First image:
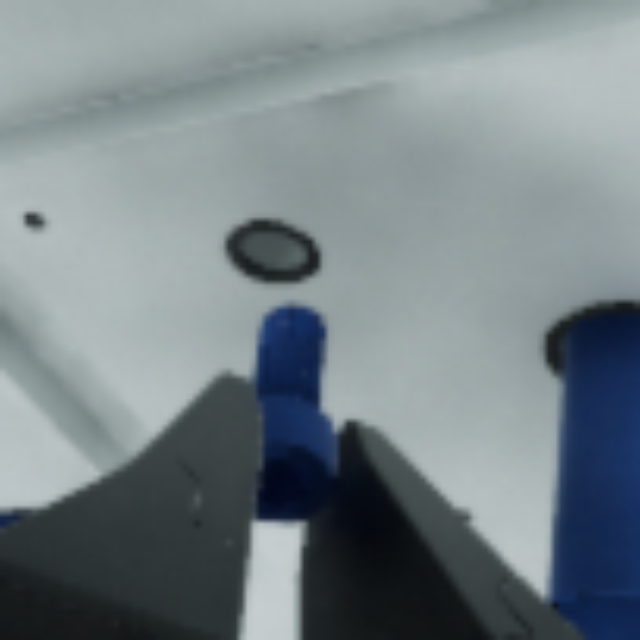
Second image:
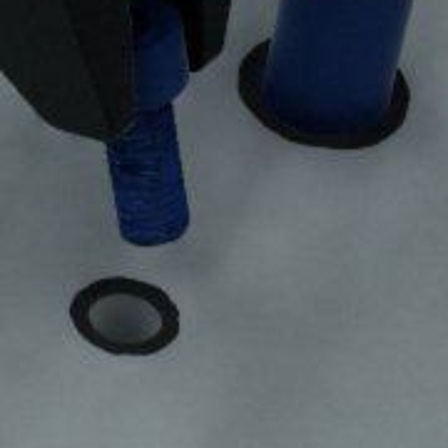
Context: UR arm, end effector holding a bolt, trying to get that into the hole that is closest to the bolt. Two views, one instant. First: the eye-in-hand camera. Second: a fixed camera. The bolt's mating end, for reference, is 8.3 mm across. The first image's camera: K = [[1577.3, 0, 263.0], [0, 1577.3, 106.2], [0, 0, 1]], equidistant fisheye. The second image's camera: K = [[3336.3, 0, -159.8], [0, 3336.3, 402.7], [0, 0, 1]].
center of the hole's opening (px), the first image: (272, 253)
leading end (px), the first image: (293, 329)
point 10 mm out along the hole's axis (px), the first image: (259, 314)
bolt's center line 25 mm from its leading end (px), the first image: (279, 463)
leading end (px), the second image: (155, 228)
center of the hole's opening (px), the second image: (125, 316)
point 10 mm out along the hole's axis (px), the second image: (136, 257)
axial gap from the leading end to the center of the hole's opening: 11.0 mm
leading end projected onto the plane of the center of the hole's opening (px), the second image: (143, 292)
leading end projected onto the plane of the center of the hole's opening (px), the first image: (306, 261)
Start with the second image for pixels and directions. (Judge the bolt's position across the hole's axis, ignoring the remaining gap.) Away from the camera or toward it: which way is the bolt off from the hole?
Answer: away
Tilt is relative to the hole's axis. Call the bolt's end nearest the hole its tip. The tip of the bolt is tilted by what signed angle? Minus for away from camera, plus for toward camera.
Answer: +8°
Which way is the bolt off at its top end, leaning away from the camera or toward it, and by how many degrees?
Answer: Away from the camera, 8°
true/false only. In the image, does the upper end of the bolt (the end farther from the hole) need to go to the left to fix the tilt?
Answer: false
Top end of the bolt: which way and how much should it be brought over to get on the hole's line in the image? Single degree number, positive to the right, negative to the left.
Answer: 16°
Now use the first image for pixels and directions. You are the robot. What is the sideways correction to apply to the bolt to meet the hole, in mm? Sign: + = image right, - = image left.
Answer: -4.5 mm
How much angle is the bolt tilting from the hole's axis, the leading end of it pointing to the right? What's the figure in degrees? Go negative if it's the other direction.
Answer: -3
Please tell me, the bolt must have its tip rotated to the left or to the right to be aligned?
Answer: To the right.
